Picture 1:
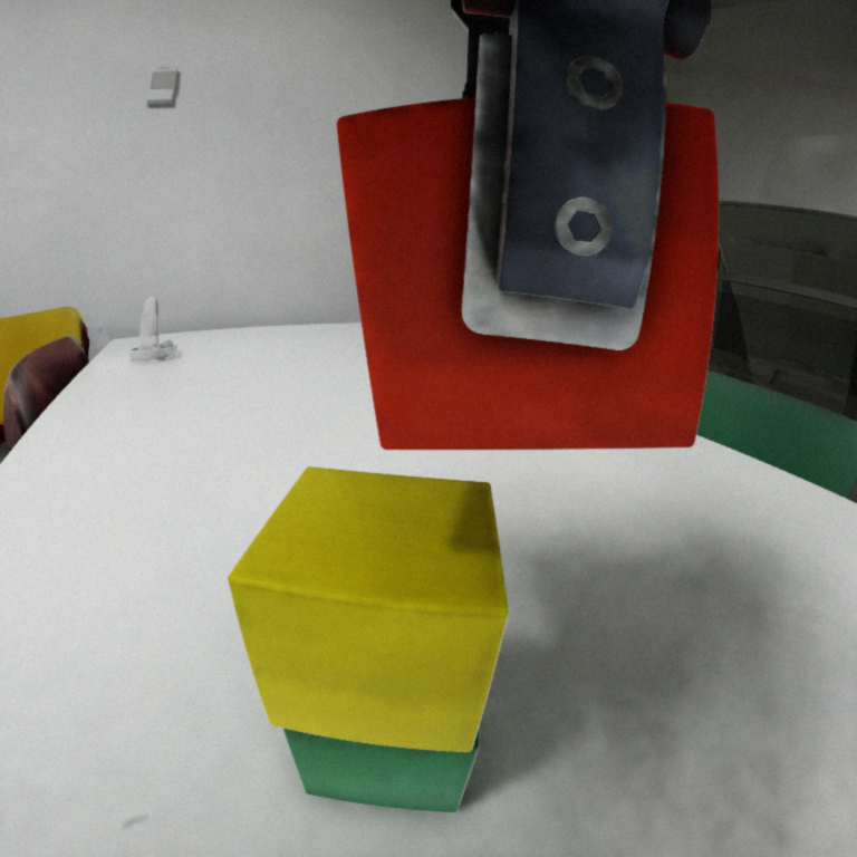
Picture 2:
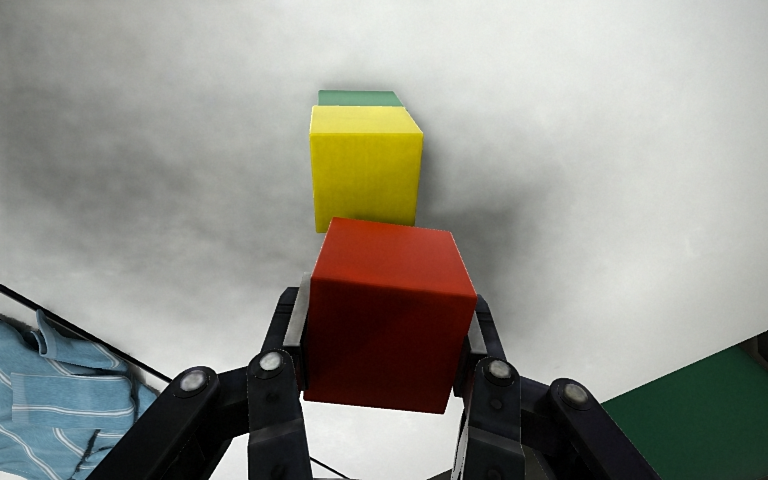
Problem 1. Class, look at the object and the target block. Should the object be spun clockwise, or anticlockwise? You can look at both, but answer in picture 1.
anticlockwise
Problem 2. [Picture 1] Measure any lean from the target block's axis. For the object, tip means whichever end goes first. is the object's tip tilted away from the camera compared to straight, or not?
yes
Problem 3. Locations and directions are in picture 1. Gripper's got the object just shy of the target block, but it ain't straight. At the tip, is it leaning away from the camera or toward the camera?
Away
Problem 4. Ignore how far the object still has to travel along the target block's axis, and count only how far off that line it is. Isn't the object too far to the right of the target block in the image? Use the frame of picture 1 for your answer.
Yes
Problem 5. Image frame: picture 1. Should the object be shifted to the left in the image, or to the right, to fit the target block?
It should be shifted to the left.
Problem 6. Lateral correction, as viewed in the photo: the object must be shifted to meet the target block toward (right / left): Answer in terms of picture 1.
Left
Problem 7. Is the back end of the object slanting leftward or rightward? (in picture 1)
It slants leftward.
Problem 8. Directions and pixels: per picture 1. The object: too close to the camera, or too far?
Too far
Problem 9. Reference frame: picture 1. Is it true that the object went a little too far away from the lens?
Yes
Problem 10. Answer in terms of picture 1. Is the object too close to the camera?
No.
